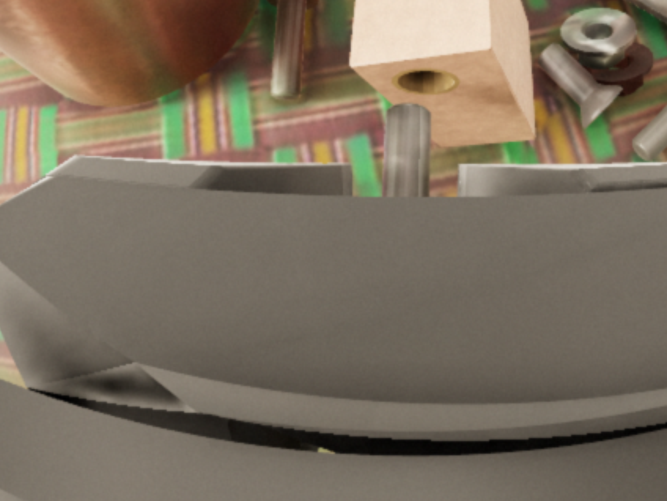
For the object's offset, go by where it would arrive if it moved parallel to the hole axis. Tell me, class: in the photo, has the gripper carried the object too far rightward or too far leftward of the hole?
It has carried it too far leftward.
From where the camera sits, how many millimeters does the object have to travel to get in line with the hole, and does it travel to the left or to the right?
4 mm, to the right
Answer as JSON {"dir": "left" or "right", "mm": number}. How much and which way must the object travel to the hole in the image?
{"dir": "right", "mm": 4}
